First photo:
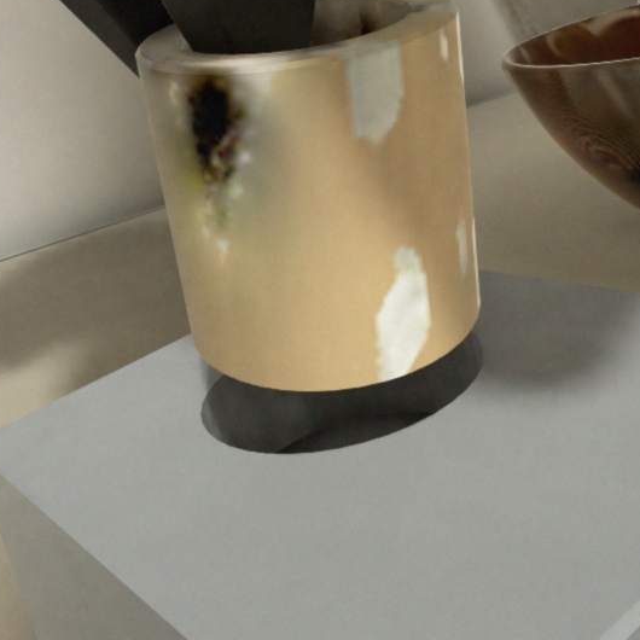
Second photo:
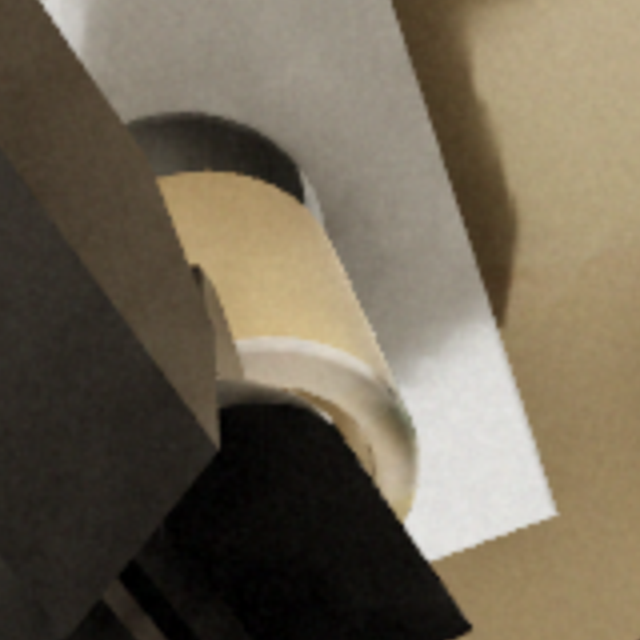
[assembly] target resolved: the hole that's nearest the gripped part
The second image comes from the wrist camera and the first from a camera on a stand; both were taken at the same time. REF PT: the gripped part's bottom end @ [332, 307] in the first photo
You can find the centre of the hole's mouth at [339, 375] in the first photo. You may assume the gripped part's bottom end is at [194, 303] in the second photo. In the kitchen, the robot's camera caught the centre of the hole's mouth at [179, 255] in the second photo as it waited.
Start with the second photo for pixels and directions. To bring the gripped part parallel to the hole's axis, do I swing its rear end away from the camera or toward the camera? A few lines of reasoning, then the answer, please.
Leading end at [194, 303]
10 mm back along its center line: [207, 344]
If it were straight, that would be at [202, 332]
The difference has a component of 13.7 px away from the camera
At about 7.18 px/mm, that's 13.7 / 7.18 = 1.9 mm
Its rear end leans asin(1.9 / 10) = 11° that way, so its leading end points toward the camera
=> toward

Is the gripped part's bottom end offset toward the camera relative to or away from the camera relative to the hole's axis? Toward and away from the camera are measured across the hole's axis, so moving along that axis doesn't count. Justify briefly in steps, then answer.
The second photo: leading end at [194, 303], hole at [179, 255]
The first photo: leading end at [332, 307], hole at [339, 375]
Let g be the gap along the axis, d the offset away from the second photo's camera, and s the offset to the right in the second photo
s ≈ 0.2 mm
In the second photo it looks 6.7 mm out along the axis: 0.36 g + 0.93 d = 6.7
In the first photo it looks 9.2 mm out along the axis: 0.91 g - 0.36 d + 0.2 s = 9.2
Solving: g = 11.2 mm, d = 2.9 mm
=> away

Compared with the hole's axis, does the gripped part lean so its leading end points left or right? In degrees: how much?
left, 1°

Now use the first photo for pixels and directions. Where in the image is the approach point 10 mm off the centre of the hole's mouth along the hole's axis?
[322, 311]

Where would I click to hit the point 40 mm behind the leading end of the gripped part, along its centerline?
[293, 24]

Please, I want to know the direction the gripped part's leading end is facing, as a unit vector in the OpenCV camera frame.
[0.15, 0.92, 0.35]

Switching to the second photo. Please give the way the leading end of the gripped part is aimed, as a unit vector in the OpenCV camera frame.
[-0.17, -0.42, 0.89]

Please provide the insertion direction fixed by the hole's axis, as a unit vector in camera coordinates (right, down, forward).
[-0.11, -0.25, 0.96]

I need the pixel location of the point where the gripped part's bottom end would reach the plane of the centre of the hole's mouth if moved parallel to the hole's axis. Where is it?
[185, 273]

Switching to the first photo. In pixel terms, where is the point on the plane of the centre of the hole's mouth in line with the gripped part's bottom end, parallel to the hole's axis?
[352, 379]
